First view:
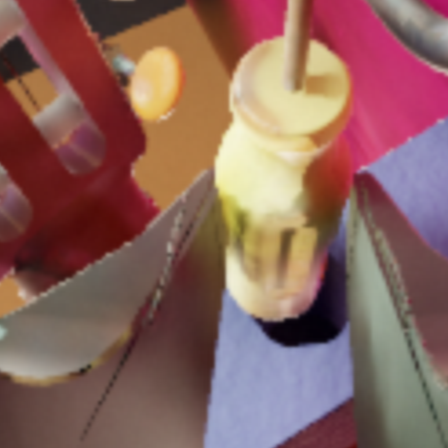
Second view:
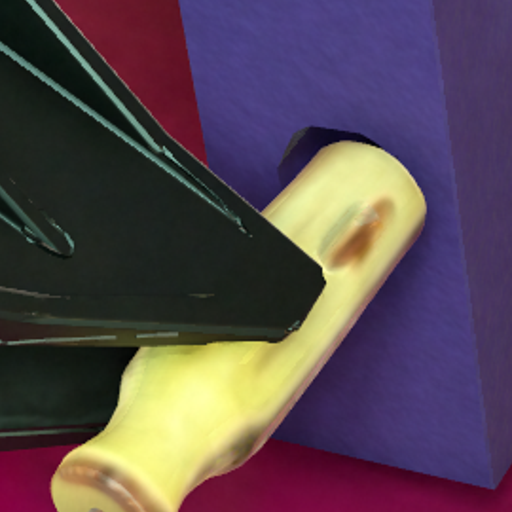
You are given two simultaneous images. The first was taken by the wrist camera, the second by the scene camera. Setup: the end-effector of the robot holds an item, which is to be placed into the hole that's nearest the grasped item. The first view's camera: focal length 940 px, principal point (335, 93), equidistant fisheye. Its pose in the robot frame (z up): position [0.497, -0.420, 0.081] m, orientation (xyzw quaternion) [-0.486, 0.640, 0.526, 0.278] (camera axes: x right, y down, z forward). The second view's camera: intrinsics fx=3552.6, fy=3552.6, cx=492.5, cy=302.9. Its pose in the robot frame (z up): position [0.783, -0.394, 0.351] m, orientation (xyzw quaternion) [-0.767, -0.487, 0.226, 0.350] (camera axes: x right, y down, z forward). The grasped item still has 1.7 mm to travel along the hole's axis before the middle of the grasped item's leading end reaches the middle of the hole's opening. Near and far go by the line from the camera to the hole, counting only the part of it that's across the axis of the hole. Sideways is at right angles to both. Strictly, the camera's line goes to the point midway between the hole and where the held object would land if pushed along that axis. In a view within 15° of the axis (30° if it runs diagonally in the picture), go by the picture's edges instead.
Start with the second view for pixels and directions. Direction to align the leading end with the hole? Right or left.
Left
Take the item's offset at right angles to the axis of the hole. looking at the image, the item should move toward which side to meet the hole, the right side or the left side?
the left side
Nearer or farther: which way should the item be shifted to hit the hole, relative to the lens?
Farther
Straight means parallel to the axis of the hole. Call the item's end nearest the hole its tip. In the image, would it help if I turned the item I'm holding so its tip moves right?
No
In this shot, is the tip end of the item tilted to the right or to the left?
It's tilted to the right.
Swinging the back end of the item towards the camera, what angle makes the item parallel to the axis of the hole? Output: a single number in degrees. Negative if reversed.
5
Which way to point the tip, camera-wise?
Away from the camera.
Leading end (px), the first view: (273, 279)
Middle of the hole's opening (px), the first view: (301, 296)
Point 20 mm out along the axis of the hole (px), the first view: (298, 251)
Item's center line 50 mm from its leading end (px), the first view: (286, 148)
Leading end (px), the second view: (374, 187)
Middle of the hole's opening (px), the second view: (346, 189)
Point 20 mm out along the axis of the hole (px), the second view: (279, 277)
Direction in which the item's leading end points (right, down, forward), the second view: [0.48, -0.62, 0.62]
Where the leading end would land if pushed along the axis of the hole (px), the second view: (379, 180)
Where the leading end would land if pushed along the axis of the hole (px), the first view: (274, 283)
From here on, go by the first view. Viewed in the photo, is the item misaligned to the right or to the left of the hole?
Left
